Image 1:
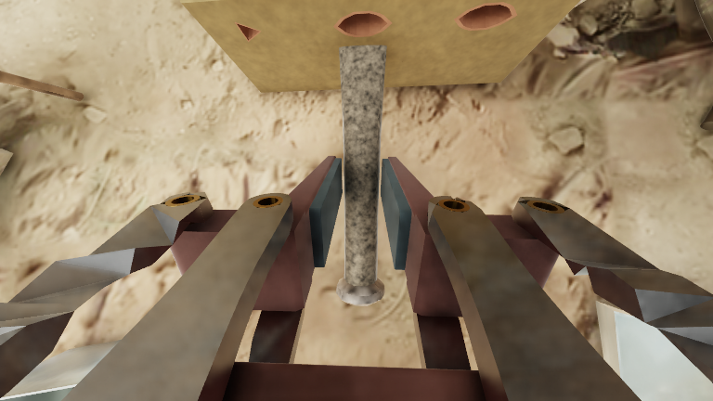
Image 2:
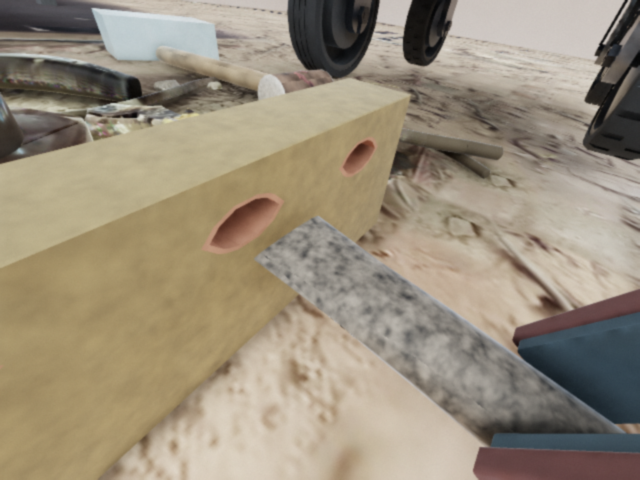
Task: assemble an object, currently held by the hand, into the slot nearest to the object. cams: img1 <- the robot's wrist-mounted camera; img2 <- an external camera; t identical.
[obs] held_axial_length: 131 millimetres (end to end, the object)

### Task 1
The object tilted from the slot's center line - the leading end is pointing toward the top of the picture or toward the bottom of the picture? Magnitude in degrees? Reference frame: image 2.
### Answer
up, 7°

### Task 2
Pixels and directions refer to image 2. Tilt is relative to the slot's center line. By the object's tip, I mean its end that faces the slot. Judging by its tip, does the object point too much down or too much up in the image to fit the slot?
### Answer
up

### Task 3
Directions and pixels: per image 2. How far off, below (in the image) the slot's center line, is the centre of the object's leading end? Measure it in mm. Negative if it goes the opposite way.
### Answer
-3

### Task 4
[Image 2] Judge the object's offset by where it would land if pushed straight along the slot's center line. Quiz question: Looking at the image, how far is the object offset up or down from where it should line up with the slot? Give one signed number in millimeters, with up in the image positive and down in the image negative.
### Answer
+3 mm

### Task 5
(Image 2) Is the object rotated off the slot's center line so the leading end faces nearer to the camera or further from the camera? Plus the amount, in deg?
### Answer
nearer, 6°

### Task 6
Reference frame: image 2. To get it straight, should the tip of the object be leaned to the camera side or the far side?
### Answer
Lean it 6° to the far side.

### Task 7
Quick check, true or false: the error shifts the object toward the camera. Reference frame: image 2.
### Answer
True

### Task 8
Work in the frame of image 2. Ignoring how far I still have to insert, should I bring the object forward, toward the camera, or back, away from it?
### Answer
I should bring it back.
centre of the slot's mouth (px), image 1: (362, 24)
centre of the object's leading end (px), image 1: (362, 46)
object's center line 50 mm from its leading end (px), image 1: (361, 148)
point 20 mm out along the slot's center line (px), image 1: (362, 61)
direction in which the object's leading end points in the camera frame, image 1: [0.01, -1.00, -0.09]
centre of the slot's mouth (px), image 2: (247, 222)
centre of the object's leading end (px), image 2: (288, 234)
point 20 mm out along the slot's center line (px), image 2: (302, 255)
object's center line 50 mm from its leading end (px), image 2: (468, 374)
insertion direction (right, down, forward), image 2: [-0.80, -0.45, 0.41]
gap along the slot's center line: 15 mm
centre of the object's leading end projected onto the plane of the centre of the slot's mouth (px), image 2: (247, 210)
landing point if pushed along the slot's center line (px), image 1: (362, 17)

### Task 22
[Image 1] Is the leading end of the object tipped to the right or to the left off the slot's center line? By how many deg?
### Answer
right, 1°

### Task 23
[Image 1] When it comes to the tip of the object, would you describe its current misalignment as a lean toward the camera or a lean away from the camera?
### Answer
Toward
